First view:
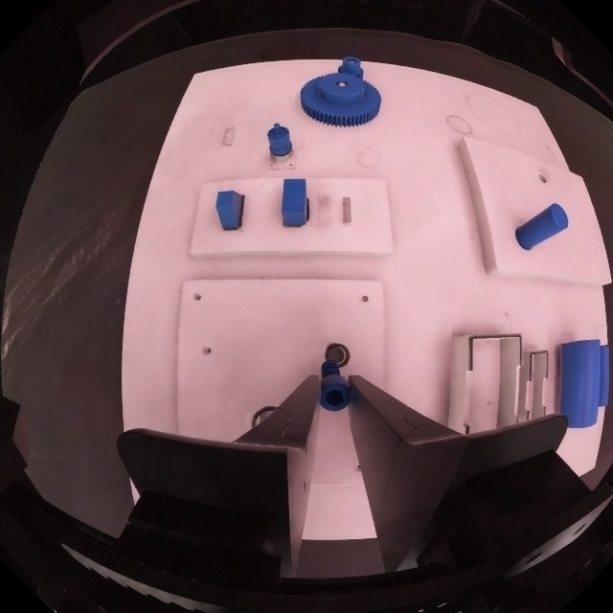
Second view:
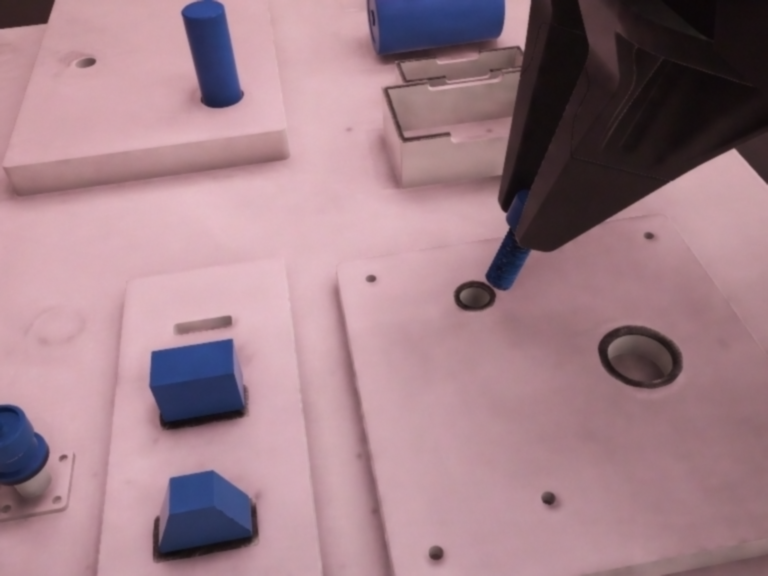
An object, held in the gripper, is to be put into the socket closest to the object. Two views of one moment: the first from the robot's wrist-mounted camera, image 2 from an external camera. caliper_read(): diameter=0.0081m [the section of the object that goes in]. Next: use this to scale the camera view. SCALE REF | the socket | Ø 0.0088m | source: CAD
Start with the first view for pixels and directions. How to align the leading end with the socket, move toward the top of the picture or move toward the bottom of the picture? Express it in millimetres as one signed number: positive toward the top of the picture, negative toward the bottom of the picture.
5

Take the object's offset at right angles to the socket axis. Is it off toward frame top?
No

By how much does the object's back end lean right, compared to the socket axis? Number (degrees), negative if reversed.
2

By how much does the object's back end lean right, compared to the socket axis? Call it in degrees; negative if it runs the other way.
2

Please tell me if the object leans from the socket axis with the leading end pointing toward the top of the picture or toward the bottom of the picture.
Up

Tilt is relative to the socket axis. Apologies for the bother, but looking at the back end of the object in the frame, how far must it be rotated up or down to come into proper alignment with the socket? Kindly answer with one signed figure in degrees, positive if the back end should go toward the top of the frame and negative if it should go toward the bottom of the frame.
+21°
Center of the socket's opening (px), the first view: [337, 355]
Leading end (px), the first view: [329, 367]
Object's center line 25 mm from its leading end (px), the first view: [334, 393]
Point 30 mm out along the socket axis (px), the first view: [342, 357]
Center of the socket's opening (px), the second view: [474, 296]
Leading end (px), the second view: [497, 281]
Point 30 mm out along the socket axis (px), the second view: [479, 218]
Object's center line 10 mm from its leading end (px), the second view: [511, 254]
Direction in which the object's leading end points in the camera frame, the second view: [-0.30, 0.74, 0.60]
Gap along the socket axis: 9 mm
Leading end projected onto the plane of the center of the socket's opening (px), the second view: [496, 302]
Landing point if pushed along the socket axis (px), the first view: [329, 366]

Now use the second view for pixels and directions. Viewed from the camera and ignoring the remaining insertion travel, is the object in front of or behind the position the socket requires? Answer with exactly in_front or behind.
in_front

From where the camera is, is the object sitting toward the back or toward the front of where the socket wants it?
front
